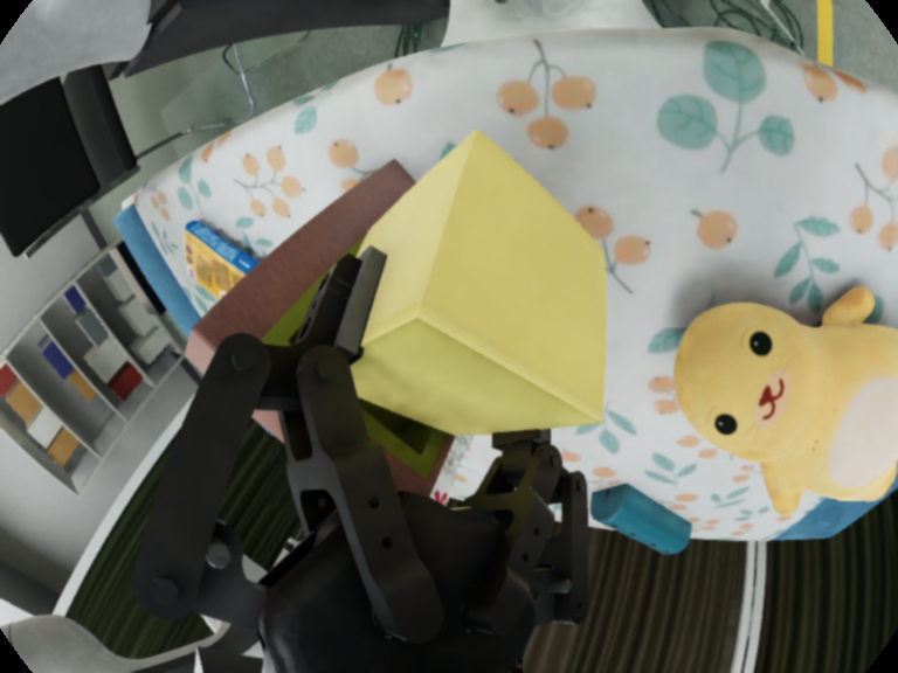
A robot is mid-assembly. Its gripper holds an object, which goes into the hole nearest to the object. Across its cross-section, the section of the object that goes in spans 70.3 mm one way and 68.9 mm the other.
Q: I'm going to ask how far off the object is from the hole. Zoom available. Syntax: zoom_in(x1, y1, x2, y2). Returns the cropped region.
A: zoom_in(130, 10, 690, 570)
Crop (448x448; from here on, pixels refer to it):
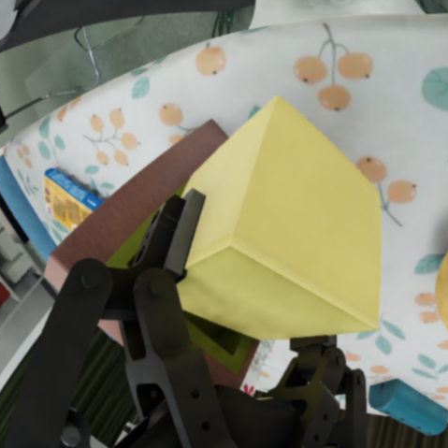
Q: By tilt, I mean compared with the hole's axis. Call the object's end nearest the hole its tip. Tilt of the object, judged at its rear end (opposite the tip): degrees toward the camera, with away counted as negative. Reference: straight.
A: 6°
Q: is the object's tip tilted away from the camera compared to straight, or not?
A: yes
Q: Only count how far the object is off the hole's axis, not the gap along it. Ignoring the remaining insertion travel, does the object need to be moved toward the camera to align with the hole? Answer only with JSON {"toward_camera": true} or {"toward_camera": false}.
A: {"toward_camera": false}
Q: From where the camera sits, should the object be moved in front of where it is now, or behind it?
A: behind
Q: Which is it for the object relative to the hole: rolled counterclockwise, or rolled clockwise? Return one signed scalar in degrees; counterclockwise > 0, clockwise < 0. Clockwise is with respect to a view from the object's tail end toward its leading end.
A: 17
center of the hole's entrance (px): [214, 264]
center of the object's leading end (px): [223, 257]
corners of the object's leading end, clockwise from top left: [188, 175], [281, 234], [260, 340], [140, 291]
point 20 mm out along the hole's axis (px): [236, 254]
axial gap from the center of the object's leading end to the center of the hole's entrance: 14.2 mm
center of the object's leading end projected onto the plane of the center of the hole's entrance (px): [208, 265]
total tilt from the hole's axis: 6 degrees
